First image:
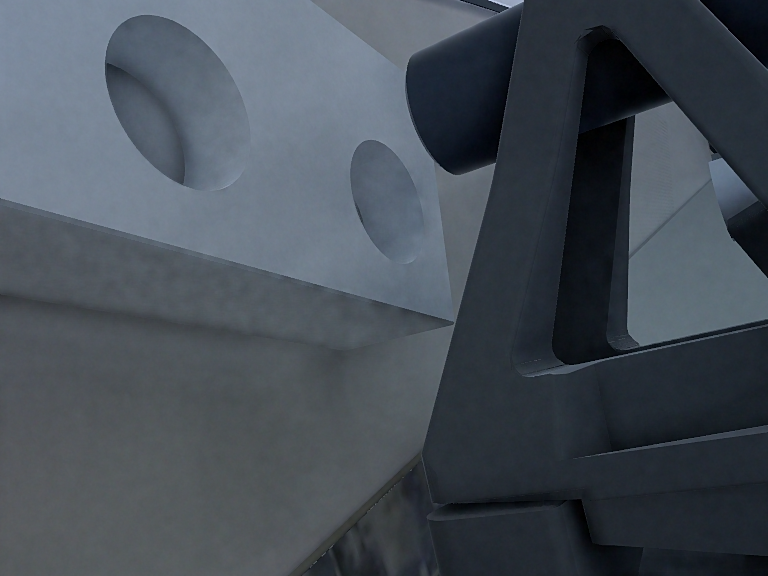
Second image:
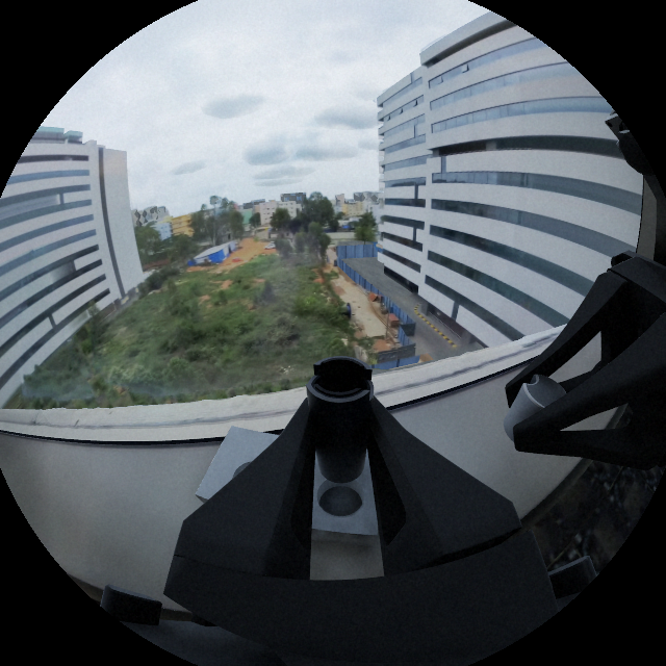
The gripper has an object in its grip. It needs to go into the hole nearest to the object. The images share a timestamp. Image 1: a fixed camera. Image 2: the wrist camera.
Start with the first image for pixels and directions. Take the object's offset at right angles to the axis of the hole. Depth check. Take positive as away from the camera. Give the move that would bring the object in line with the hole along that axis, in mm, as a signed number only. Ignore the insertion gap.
-5.0
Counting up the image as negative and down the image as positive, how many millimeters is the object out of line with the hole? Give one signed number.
-11.7 mm
